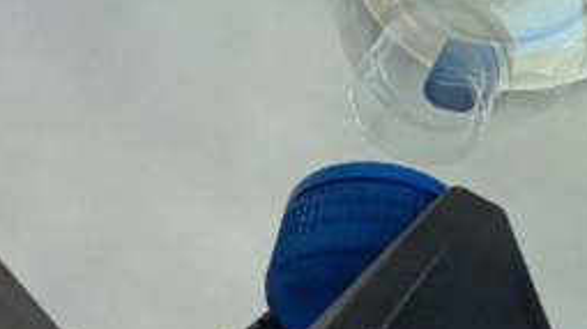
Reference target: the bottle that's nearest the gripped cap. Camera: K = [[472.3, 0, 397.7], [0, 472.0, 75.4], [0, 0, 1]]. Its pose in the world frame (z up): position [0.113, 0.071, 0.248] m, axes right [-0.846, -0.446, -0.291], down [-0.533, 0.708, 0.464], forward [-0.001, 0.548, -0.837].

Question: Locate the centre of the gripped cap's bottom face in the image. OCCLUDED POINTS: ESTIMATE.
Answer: [377, 220]

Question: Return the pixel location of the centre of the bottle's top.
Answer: [415, 109]

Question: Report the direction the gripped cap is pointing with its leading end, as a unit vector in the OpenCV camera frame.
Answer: [0.08, -0.64, 0.77]

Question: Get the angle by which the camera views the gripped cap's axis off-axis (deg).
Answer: 57.1 degrees

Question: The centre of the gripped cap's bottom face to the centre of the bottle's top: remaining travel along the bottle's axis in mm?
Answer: 14 mm

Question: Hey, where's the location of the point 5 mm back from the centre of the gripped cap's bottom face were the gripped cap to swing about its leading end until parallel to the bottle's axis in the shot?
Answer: [368, 242]

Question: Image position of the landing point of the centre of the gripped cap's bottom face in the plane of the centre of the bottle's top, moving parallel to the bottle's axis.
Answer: [401, 168]

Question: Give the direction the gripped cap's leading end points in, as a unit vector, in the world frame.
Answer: [0.27, -0.07, -0.96]

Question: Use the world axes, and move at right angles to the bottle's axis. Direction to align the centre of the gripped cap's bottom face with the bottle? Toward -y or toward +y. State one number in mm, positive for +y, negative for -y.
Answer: -14

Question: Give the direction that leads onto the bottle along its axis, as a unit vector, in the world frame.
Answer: [0.00, 0.00, -1.00]

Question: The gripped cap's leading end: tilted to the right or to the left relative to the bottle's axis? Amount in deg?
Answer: Left, 14.9 degrees

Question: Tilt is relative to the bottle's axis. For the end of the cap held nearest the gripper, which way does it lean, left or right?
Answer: right

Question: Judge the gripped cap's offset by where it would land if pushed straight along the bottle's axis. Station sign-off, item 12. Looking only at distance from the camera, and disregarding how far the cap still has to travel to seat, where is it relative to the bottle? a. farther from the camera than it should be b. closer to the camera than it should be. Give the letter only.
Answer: a

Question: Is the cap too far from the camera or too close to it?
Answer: Too far from the camera, by 15 mm.

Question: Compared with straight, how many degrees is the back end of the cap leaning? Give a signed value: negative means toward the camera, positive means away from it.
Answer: +6.2°

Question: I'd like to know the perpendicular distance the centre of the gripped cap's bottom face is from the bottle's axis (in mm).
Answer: 15 mm
